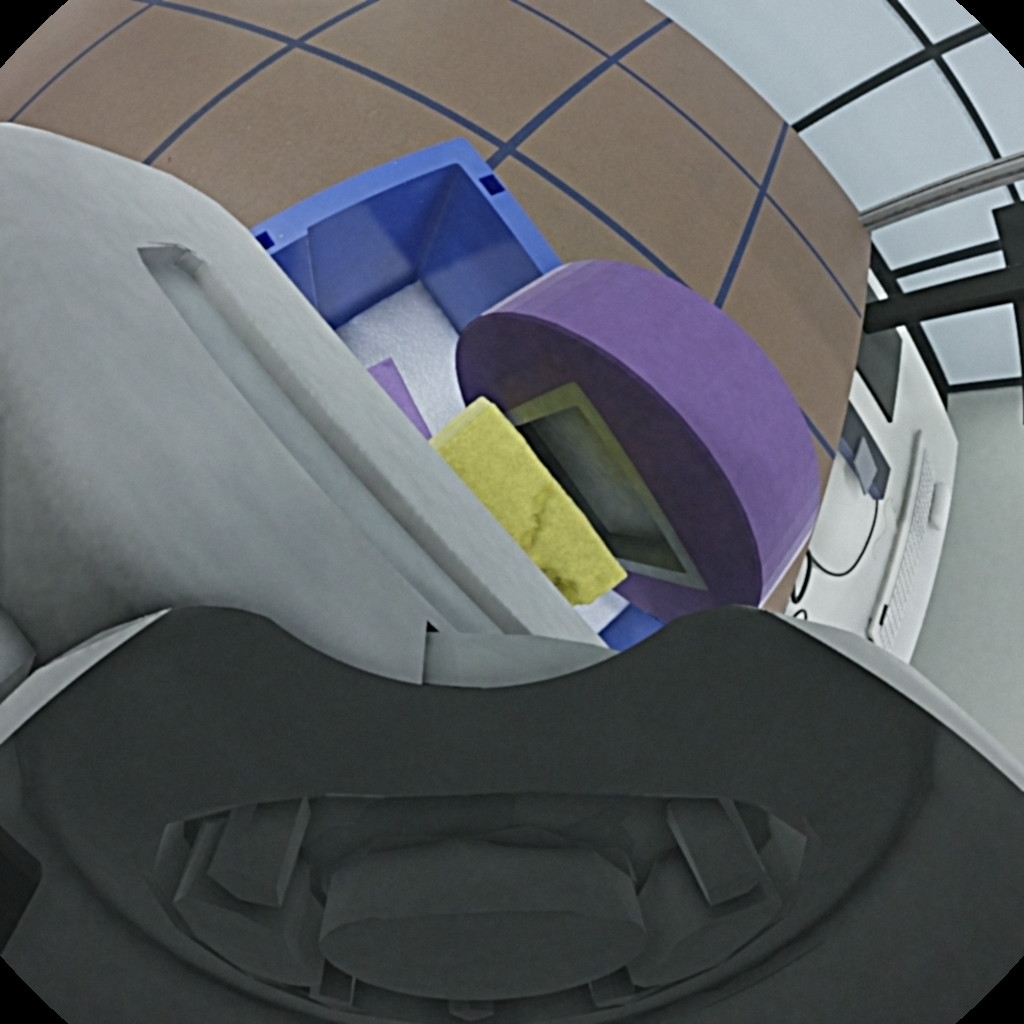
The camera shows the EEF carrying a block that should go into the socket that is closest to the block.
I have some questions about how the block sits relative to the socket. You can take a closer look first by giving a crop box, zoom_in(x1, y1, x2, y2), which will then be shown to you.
zoom_in(260, 180, 790, 710)
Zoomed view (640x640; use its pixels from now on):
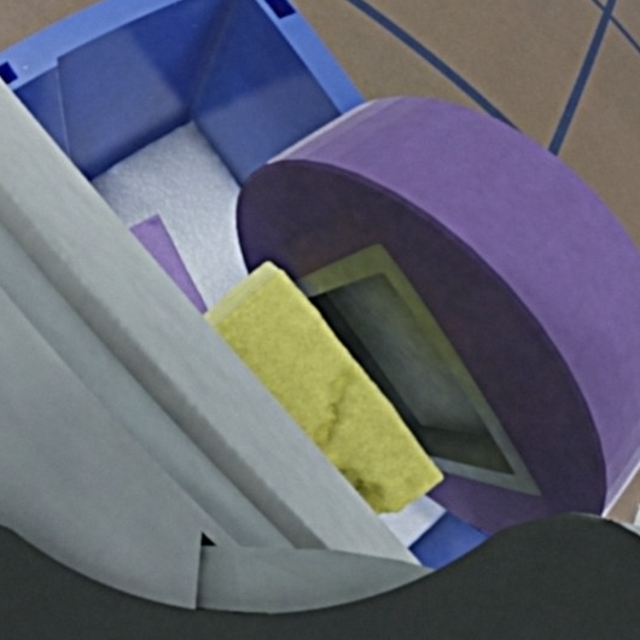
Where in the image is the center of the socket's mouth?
(393, 380)
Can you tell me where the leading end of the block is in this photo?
(347, 352)
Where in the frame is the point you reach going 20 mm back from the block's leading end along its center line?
(287, 400)
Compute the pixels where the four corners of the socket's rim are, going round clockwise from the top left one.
(290, 304), (383, 270), (518, 476), (397, 448)
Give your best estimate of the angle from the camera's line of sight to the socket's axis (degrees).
68°
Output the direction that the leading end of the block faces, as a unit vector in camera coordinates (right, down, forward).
[0.77, -0.63, -0.09]
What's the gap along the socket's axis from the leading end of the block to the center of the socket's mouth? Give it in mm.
12 mm
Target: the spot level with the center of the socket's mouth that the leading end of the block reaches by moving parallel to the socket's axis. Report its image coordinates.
(378, 324)
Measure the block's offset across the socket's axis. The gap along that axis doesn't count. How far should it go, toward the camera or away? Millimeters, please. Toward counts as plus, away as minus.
-19 mm
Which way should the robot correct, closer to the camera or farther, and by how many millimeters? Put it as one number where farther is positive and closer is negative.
+19 mm
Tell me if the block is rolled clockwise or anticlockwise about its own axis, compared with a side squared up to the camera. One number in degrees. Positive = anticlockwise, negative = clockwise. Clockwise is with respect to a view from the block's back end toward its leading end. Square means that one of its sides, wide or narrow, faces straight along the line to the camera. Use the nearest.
-16
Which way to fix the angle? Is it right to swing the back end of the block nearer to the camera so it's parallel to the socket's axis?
yes
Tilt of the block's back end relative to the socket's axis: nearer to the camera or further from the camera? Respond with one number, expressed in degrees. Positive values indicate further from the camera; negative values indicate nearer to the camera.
19
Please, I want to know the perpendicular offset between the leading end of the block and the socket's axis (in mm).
23 mm
